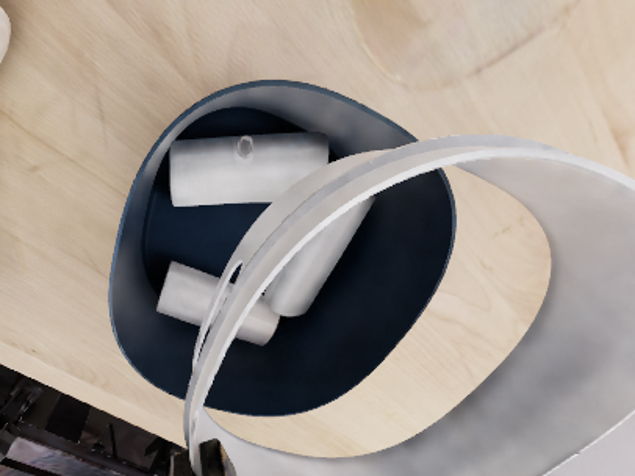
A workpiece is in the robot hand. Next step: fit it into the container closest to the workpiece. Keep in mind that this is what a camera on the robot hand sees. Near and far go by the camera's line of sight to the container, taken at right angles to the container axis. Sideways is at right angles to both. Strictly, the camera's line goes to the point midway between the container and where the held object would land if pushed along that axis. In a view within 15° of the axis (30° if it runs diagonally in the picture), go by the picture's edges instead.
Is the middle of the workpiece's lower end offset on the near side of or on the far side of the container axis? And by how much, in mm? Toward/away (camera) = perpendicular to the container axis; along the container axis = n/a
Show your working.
Leading end at (356, 350), container at (271, 300)
Gap along the axis ≈ 20.4 mm
Pushed straight in, it lands at (338, 325)
Its miss has a component of 56.8 px to the far side
Scale that way ≈ 1.93 px/mm
Offset = 56.8 / 1.93 = 29.4 mm
Answer: 29.4 mm to the far side
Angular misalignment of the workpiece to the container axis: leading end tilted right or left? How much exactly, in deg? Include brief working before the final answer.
Leading end at (356, 350)
30 mm back along its center line: (396, 399)
If it were straight, that would be at (395, 401)
The difference has a component of 1.5 px right
At about 3.39 px/mm, that's 1.5 / 3.39 = 0.4 mm
Its tail end leans asin(0.4 / 30) = 1° that way, so its leading end points left
Answer: 1° left
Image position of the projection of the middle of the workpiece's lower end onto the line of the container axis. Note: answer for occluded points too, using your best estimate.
(282, 323)
